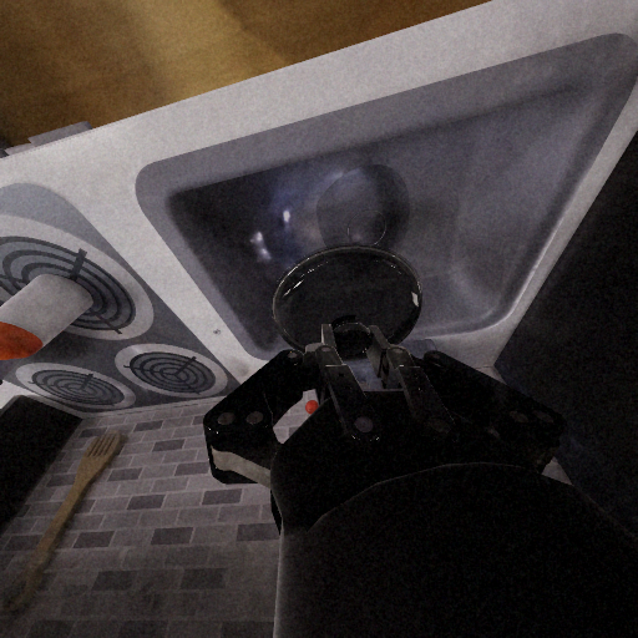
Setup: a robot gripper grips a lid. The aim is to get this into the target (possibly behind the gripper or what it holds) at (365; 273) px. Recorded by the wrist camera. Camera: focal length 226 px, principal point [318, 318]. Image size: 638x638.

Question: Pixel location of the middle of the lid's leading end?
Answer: [345, 310]
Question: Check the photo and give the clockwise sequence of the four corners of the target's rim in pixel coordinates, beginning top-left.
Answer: [158, 196], [610, 76], [492, 319], [263, 355]
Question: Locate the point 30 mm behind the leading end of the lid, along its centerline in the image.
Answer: [350, 338]
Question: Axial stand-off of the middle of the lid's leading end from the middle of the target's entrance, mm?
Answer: 9.0 mm
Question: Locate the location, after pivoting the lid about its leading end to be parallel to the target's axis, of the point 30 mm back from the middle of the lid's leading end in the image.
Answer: [350, 338]
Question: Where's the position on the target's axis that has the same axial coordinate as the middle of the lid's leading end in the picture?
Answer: [367, 280]
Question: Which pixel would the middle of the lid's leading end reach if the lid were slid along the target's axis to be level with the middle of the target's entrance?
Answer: [344, 302]
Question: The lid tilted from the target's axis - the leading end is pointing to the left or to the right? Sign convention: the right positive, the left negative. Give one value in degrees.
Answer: 0
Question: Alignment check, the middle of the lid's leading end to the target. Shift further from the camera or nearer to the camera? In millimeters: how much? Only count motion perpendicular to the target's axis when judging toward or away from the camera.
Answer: Nearer, 24.5 mm
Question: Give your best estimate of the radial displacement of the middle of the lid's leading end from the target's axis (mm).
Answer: 32.6 mm
